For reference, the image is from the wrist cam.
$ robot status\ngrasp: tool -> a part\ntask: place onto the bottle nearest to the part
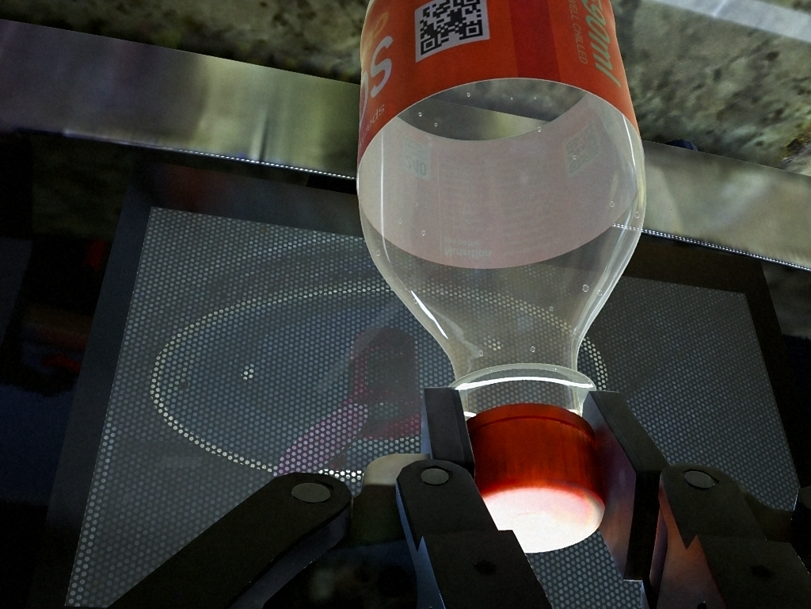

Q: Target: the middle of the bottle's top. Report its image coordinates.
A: (518, 406)

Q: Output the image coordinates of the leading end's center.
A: (522, 445)

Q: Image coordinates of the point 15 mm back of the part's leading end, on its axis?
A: (528, 512)

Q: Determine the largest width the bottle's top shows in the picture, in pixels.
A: 158 px

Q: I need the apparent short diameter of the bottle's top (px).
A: 65 px

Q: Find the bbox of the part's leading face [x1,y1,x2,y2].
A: [450, 403, 595, 482]

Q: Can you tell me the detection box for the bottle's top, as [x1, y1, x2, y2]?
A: [440, 370, 597, 436]

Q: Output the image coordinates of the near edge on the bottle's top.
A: (515, 370)

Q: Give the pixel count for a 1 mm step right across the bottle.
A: 4.8

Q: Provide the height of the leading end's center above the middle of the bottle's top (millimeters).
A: 8.9 mm

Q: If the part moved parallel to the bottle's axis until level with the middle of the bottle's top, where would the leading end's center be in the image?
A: (518, 405)

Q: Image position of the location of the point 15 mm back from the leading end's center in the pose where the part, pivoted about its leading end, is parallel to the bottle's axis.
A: (529, 518)

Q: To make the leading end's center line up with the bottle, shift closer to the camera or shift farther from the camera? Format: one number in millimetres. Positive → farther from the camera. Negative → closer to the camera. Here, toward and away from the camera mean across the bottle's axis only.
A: 0.3

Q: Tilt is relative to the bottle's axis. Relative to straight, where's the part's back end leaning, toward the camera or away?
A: It's leaning toward the camera.

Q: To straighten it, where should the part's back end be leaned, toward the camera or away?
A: It should be leaned away from the camera.
